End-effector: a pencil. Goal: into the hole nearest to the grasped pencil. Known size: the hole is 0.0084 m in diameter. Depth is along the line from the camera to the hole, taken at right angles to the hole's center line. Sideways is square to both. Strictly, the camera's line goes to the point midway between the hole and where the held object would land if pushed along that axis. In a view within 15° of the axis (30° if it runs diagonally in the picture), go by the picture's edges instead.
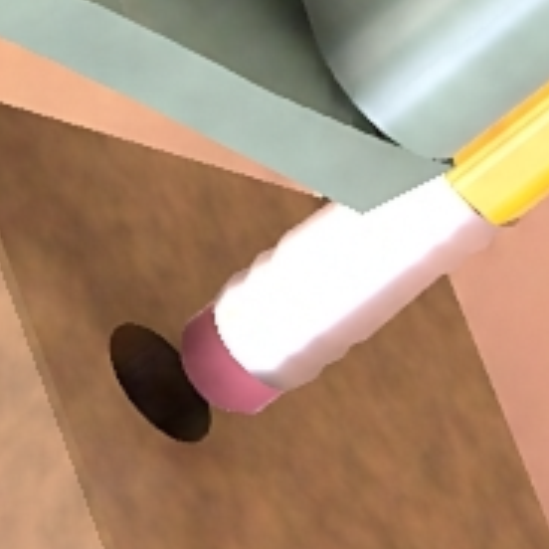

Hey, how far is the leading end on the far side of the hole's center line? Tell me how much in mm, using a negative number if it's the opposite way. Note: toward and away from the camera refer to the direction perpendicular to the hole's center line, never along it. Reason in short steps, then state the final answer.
Leading end at [210, 376], hole at [160, 382]
Gap along the axis ≈ 2.5 mm
Pushed straight in, it lands at [180, 399]
Its miss has a component of 6.2 px farther from the camera
Scale that way ≈ 8.18 px/mm
Offset = 6.2 / 8.18 = 0.8 mm
=> 0.8
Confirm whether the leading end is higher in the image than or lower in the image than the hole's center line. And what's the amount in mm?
Lower, 1.5 mm
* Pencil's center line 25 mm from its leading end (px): [512, 141]
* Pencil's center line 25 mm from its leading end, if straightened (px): [513, 144]
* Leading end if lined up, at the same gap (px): [190, 359]
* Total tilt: 0 deg
